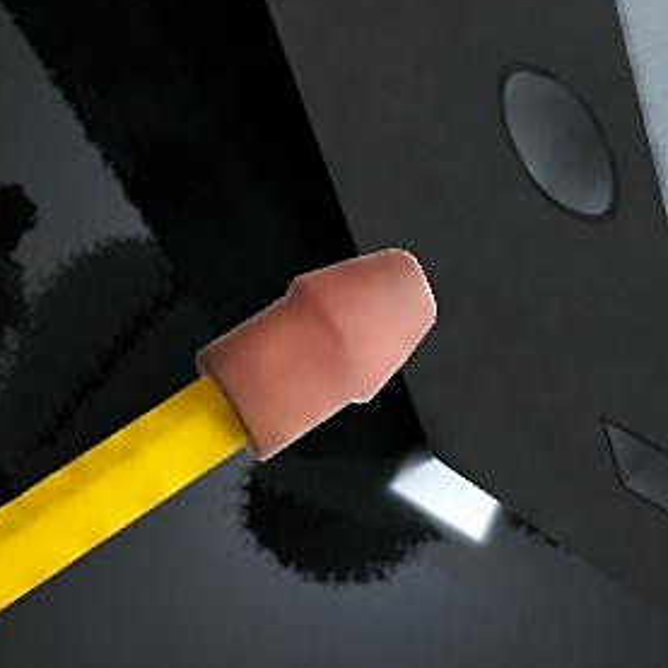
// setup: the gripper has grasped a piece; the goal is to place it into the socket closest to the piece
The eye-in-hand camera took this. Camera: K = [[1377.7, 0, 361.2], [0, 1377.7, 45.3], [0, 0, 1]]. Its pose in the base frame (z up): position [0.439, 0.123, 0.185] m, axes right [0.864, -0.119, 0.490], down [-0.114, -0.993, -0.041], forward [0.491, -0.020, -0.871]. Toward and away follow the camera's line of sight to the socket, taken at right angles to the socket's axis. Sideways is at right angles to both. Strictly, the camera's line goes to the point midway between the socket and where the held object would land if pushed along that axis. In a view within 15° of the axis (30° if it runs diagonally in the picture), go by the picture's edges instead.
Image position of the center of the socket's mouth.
(556, 144)
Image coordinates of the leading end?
(420, 280)
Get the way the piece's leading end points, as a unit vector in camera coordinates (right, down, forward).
[0.82, -0.48, 0.32]
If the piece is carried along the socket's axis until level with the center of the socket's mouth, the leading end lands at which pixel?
(561, 174)
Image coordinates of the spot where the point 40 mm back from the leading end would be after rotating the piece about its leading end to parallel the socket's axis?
(73, 542)
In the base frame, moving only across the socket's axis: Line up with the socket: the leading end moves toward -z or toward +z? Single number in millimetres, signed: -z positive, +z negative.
-1.6
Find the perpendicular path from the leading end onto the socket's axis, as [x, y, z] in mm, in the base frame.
[-1.4, 3.4, 1.6]
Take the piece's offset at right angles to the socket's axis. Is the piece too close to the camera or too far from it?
Too far
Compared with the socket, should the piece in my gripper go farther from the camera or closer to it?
It should go closer to the camera.
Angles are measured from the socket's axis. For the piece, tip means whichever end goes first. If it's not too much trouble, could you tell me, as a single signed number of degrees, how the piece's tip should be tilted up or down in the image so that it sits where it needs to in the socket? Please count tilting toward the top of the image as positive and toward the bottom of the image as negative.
+3°
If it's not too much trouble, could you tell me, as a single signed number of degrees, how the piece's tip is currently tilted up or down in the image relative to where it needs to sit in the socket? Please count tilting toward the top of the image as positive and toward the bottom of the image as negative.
-3°
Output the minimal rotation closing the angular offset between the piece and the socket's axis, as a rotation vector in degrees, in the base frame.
[-3, 8, 0]
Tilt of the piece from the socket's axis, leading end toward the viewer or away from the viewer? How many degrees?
Toward, 8°
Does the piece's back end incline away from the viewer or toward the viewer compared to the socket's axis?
Away
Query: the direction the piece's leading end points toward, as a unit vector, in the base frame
[0.92, 0.37, 0.15]
